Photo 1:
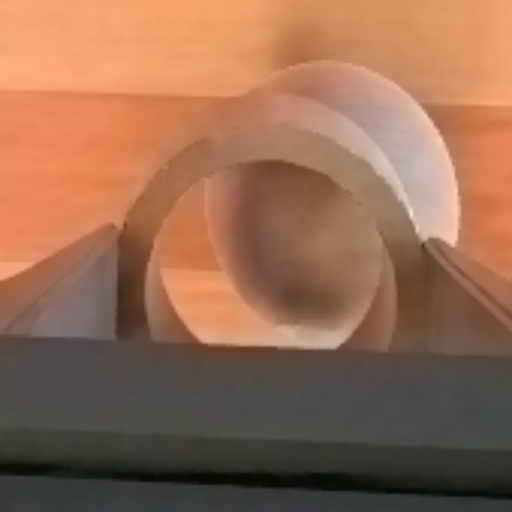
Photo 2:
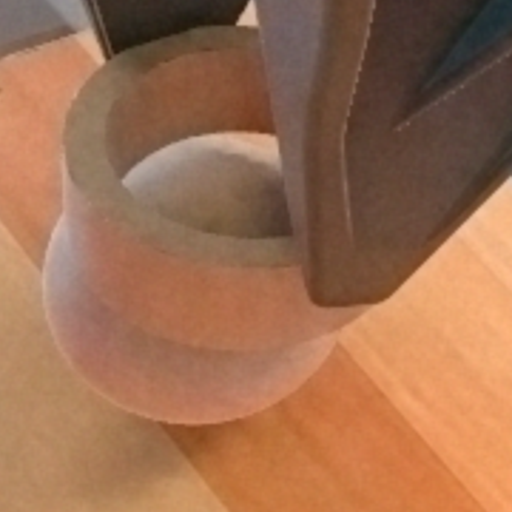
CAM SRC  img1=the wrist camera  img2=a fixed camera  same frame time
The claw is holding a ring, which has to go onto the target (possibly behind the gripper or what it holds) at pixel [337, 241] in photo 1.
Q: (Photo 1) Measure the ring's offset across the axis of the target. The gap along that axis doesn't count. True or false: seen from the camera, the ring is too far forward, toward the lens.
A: True
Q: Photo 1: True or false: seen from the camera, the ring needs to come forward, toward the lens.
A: False
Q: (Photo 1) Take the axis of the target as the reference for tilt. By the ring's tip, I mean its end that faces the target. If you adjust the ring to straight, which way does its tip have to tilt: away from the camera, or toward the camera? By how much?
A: Away from the camera, 2 degrees
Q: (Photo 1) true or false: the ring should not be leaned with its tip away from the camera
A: false
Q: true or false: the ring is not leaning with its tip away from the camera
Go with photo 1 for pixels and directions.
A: true
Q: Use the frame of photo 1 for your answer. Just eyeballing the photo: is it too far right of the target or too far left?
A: It's too far left.
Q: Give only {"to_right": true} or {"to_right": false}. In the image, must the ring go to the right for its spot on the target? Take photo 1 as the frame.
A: {"to_right": true}
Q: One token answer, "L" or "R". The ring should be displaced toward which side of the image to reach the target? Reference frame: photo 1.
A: R
